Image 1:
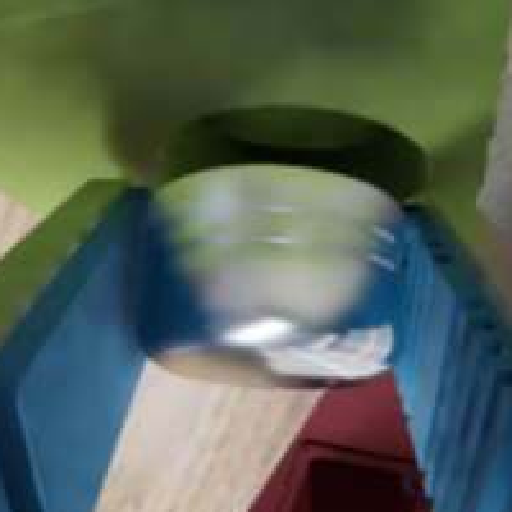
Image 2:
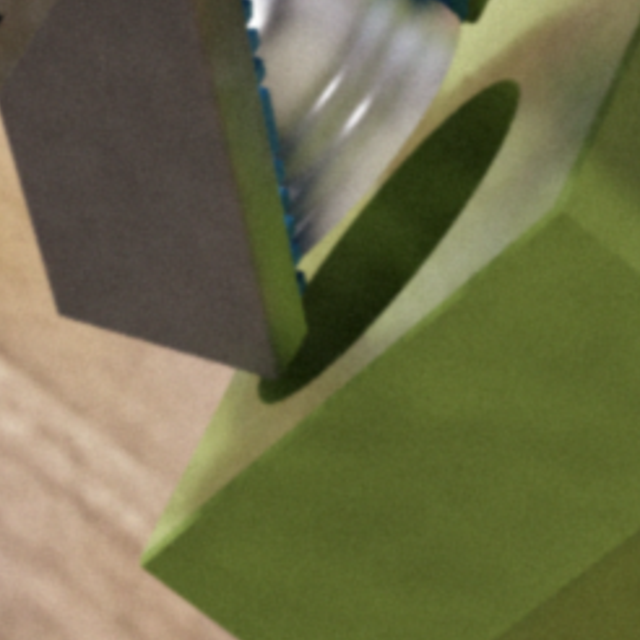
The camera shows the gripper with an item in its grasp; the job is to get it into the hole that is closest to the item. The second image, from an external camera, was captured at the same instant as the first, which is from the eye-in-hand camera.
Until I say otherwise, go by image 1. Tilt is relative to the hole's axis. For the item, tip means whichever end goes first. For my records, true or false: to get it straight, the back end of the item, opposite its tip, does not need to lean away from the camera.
False
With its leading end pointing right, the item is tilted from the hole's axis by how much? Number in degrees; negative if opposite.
-1
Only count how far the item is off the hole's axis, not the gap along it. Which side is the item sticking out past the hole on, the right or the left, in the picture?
left
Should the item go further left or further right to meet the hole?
right
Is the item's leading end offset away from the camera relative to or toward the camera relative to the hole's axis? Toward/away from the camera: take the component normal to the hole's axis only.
Toward
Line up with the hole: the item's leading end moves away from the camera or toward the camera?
Away
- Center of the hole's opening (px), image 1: (294, 172)
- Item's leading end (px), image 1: (276, 223)
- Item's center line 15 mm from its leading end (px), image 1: (270, 336)
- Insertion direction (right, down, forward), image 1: [0.07, -0.97, 0.22]
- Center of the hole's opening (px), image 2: (387, 240)
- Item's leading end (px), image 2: (340, 155)
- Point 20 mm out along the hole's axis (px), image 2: (219, 109)
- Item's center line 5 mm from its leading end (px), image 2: (298, 121)
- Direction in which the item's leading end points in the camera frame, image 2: [0.73, 0.60, 0.32]
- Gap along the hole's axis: 8.9 mm
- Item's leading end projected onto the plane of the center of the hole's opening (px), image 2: (414, 213)
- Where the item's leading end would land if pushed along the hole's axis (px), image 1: (281, 161)
